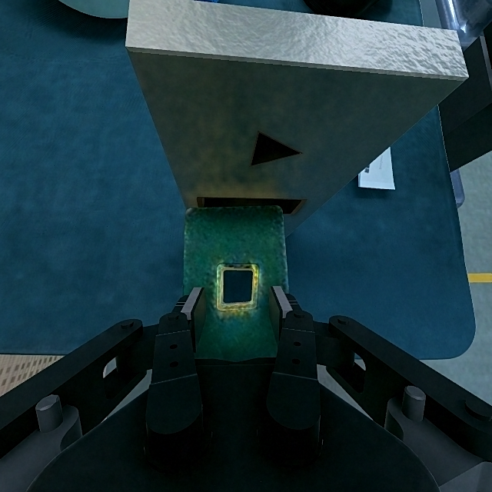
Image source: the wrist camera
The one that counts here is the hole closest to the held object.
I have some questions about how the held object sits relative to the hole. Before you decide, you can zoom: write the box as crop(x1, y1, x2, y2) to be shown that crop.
crop(90, 140, 340, 390)
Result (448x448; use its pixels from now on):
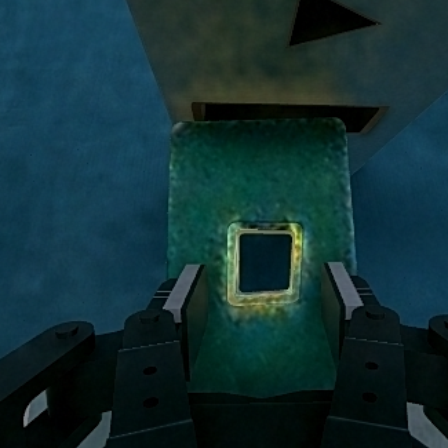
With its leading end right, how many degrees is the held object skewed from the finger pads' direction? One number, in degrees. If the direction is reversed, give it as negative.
-1
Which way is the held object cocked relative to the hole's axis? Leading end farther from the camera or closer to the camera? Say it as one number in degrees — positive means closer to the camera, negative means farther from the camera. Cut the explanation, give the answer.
3
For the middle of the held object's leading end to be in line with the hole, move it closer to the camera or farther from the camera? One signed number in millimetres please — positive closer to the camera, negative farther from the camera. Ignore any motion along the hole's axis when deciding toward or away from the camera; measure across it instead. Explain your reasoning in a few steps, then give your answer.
Leading end at (259, 128), hole at (288, 119)
Gap along the axis ≈ 4.2 mm
Pushed straight in, it lands at (259, 118)
Its miss has a component of 1.9 px closer to the camera
Scale that way ≈ 0.87 px/mm
Offset = 1.9 / 0.87 = 2.2 mm
=> -2.2
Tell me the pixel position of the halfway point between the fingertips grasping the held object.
(264, 294)
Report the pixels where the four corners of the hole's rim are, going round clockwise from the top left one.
(200, 103), (381, 107), (359, 132), (204, 130)
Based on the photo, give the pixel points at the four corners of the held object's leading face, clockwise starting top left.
(174, 119), (342, 115), (332, 135), (187, 138)
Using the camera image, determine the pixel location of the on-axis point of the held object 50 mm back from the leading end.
(262, 246)
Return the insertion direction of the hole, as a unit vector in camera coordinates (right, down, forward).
[-0.03, -0.98, 0.21]
